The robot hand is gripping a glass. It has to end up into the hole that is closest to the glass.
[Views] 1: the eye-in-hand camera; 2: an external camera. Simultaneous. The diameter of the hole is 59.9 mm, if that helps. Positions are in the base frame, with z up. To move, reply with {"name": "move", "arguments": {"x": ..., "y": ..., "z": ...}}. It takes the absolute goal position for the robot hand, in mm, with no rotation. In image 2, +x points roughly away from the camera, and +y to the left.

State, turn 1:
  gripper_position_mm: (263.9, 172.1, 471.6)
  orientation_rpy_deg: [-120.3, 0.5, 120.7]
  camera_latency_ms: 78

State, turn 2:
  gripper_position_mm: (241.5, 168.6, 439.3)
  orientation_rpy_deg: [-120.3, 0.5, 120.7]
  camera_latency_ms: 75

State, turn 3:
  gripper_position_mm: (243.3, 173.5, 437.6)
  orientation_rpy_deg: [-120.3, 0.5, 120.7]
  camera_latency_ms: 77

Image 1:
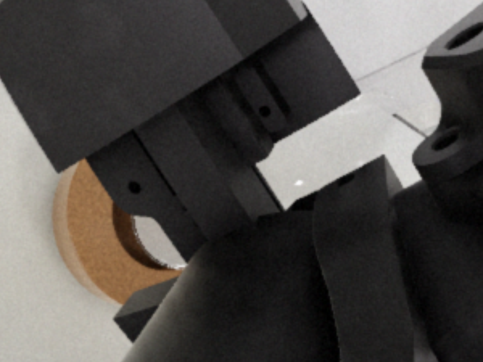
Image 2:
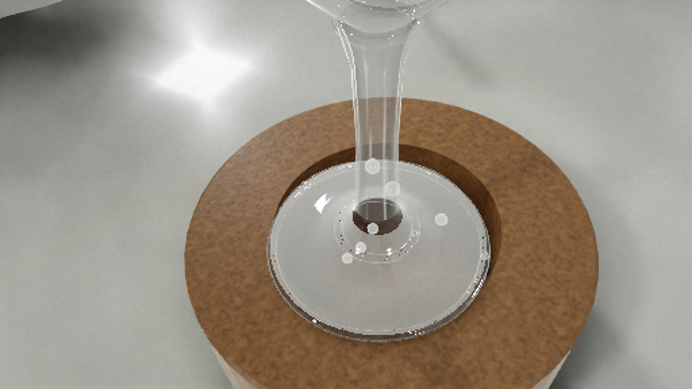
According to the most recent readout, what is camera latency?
77 ms
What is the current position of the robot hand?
(243.3, 173.5, 437.6)
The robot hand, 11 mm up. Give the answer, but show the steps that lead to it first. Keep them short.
Now at (243.3, 173.5, 437.6)
Move by (0.0, 0.0, 11.0)
x: 243.3 + 0.0 = 243.3
y: 173.5 + 0.0 = 173.5
z: 437.6 + 11.0 = 448.6
Final answer: {"name": "move", "arguments": {"x": 243.3, "y": 173.5, "z": 448.6}}
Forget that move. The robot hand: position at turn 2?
(241.5, 168.6, 439.3)
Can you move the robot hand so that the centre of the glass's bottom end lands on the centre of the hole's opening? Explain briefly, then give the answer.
Now at (243.3, 173.5, 437.6)
Move by (7.5, -2.2, -0.3)
x: 243.3 + 7.5 = 250.8
y: 173.5 - 2.2 = 171.3
z: 437.6 - 0.3 = 437.3
Final answer: {"name": "move", "arguments": {"x": 250.8, "y": 171.3, "z": 437.3}}
